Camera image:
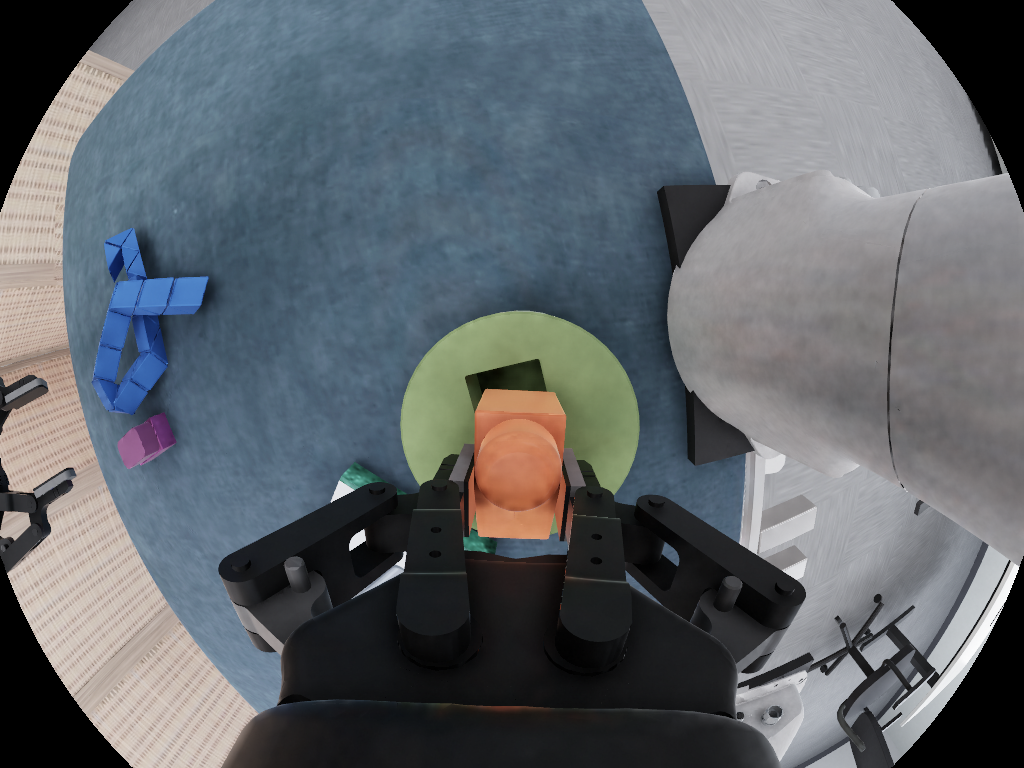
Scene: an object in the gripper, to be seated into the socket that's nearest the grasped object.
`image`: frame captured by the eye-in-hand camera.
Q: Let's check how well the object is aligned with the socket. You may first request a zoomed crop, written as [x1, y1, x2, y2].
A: [360, 270, 690, 600]
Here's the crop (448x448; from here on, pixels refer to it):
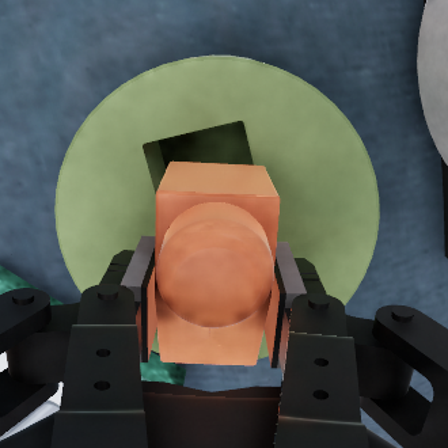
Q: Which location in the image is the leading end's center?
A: [213, 255]
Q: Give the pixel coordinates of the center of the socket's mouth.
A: [216, 226]
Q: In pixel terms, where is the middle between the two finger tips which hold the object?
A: [213, 277]
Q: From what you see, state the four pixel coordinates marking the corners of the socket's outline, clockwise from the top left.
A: [141, 144], [242, 119], [284, 300], [192, 319]
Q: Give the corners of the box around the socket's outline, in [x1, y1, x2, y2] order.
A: [141, 119, 284, 319]
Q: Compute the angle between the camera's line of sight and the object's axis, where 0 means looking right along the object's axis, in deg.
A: 22°
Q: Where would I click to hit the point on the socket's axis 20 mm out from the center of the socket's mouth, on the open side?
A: [214, 249]
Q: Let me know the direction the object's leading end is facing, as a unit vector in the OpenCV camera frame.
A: [0.03, -0.19, 0.98]
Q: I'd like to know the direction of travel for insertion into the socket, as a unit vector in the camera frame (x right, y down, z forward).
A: [0.04, -0.20, 0.98]
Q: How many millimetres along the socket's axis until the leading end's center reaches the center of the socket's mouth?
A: 2.4 mm
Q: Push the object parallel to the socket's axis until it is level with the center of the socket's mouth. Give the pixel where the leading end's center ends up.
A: [214, 253]
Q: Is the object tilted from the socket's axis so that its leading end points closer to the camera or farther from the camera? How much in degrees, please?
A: farther, 1°
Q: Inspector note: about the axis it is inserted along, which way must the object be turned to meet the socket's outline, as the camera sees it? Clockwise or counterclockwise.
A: counterclockwise
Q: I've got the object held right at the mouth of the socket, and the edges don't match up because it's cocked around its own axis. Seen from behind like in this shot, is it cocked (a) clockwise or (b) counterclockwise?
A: a
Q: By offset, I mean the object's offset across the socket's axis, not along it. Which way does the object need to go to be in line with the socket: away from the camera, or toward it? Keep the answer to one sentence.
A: It needs to go toward the camera.
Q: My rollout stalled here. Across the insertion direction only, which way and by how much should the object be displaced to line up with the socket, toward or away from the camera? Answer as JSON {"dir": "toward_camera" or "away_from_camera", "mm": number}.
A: {"dir": "toward_camera", "mm": 9.6}
